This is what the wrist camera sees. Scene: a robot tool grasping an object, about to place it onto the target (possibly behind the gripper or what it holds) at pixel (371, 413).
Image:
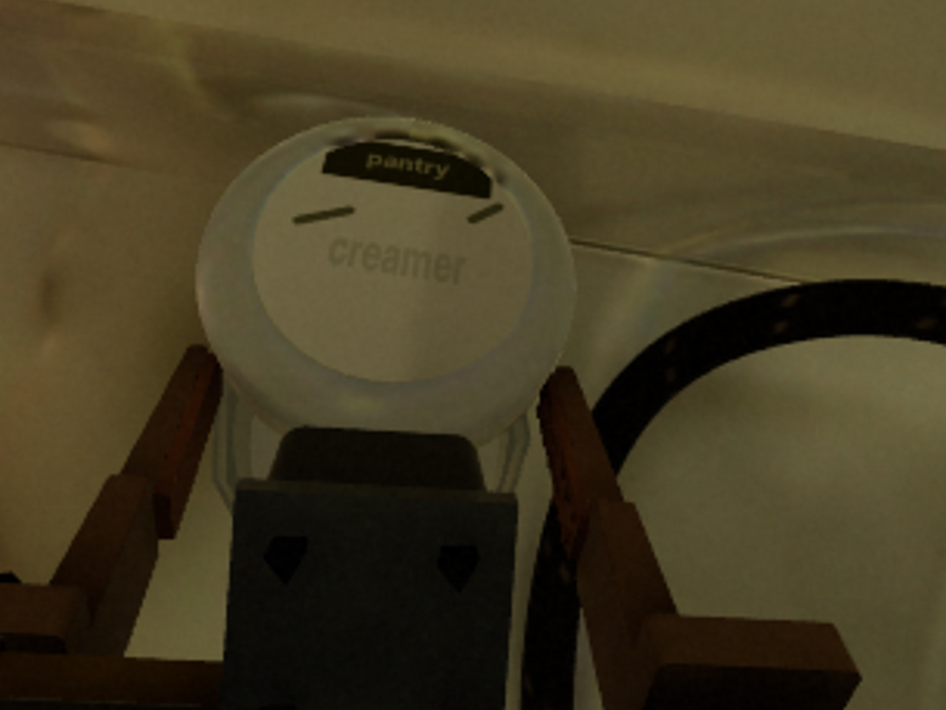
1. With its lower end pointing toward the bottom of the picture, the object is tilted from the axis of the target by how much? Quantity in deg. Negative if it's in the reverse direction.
11

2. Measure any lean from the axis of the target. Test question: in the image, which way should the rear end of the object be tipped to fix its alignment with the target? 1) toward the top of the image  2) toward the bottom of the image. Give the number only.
2

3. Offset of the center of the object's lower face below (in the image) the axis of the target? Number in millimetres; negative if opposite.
-28.0

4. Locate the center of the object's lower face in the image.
(389, 282)

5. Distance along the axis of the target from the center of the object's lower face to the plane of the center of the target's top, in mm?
Unclear from nearly end-on: roughly 12 to 32 mm. A side view would settle it.

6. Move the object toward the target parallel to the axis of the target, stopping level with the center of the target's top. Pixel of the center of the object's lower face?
(387, 304)

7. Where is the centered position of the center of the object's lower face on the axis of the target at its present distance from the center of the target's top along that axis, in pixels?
(372, 400)
